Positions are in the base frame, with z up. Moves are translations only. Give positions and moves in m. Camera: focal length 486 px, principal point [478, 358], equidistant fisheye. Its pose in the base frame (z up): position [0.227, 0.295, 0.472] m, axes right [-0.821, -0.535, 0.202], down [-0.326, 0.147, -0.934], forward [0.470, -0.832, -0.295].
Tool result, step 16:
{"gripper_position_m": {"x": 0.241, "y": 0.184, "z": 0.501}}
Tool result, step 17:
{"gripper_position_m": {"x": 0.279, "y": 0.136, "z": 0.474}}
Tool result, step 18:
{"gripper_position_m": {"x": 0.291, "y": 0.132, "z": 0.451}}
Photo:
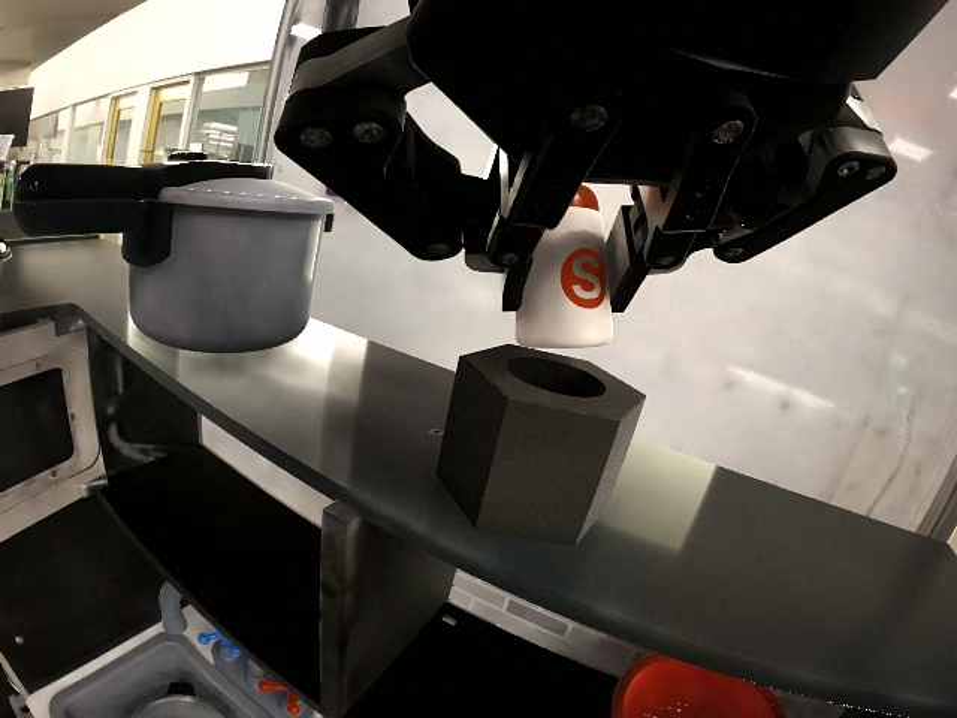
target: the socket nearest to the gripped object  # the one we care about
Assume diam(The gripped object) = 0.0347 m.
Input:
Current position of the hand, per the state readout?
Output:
{"x": 0.291, "y": 0.132, "z": 0.451}
